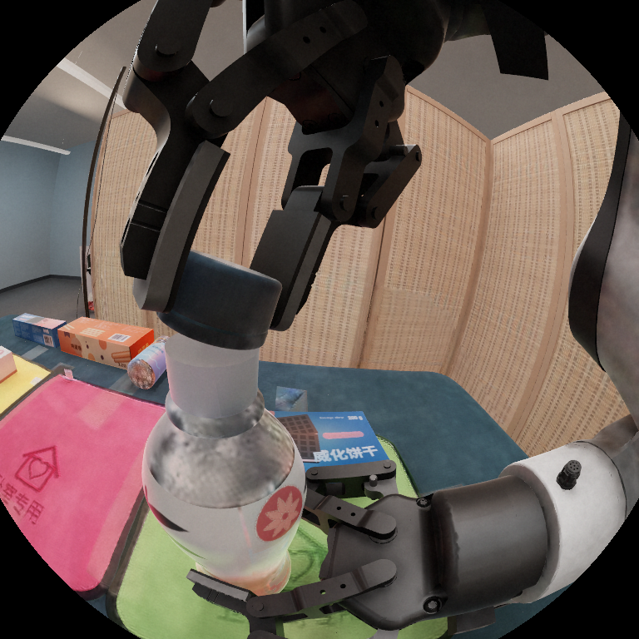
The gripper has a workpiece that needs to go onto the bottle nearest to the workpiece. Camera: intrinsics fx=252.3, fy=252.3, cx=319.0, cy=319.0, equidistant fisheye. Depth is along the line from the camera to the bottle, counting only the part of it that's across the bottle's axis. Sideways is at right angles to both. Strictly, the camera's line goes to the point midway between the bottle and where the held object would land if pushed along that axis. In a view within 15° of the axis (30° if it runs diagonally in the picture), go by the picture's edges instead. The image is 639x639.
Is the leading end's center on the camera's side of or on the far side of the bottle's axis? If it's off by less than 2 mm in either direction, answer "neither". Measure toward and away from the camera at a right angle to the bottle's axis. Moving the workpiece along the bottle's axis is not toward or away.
neither
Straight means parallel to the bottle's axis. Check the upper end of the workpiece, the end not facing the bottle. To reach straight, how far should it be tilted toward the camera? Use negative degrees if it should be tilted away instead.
3°
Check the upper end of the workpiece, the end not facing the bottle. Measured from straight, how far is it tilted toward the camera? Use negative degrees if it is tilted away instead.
-3°
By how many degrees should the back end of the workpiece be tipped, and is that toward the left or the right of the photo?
16°, toward the left.
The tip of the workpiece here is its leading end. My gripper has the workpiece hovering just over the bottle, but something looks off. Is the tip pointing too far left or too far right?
Too far left.
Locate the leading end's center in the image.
(210, 324)
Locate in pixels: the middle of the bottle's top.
(211, 343)
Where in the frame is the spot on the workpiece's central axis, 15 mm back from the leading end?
(227, 272)
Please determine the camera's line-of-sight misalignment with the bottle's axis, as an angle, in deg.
66 degrees
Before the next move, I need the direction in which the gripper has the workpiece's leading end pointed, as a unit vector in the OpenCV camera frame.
[-0.37, 0.92, 0.12]
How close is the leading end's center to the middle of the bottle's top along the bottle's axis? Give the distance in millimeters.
4.9 mm
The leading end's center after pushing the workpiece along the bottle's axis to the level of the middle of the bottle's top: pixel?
(210, 341)
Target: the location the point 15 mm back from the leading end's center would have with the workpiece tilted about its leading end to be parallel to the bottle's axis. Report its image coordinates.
(212, 270)
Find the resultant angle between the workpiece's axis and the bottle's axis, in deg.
16 degrees
